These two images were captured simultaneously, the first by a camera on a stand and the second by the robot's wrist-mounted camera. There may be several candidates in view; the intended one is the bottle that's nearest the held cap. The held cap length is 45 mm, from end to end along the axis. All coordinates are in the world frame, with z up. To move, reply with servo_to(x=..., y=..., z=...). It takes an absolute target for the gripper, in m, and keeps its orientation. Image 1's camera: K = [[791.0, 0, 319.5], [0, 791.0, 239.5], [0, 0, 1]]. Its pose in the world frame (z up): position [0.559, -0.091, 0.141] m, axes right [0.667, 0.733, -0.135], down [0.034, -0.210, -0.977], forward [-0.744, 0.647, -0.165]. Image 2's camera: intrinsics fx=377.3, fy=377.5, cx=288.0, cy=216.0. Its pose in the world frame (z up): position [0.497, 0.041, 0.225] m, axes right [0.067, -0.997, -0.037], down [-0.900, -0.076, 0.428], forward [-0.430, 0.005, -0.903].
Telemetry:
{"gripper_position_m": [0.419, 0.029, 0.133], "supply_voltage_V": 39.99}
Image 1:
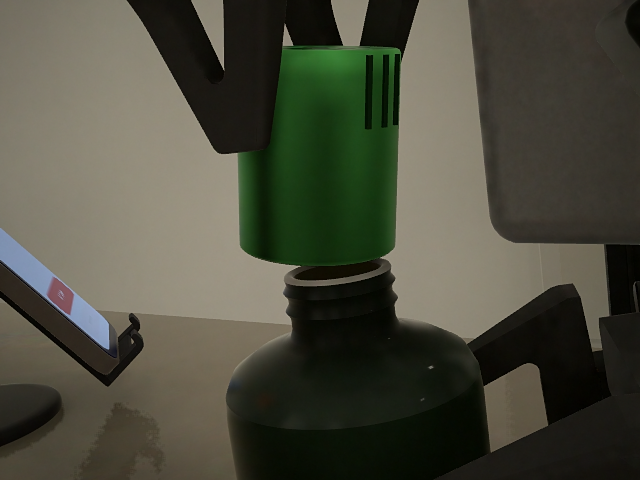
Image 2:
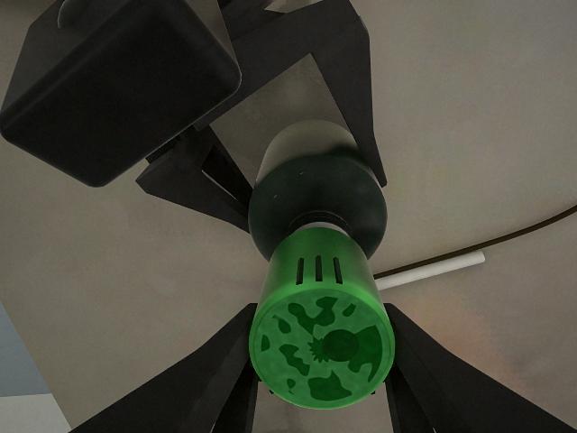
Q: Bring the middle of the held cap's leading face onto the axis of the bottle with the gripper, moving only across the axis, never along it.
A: servo_to(x=0.425, y=0.029, z=0.133)
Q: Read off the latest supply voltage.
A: 39.99 V
